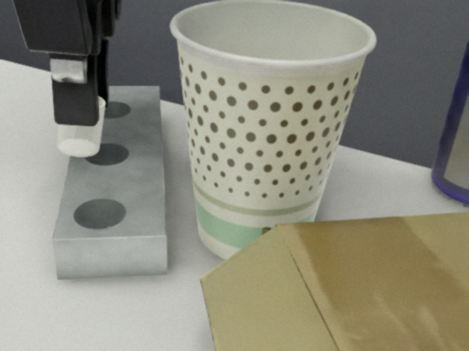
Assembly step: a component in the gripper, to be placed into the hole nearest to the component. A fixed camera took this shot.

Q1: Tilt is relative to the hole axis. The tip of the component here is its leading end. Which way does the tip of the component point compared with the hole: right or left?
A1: Left
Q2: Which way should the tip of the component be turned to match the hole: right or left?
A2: Right
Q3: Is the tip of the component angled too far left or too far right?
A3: Too far left
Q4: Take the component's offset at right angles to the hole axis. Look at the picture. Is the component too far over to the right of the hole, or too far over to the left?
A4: left
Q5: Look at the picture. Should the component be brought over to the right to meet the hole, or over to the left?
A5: right
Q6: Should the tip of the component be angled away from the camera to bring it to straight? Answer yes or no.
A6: yes
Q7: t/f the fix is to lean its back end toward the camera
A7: true
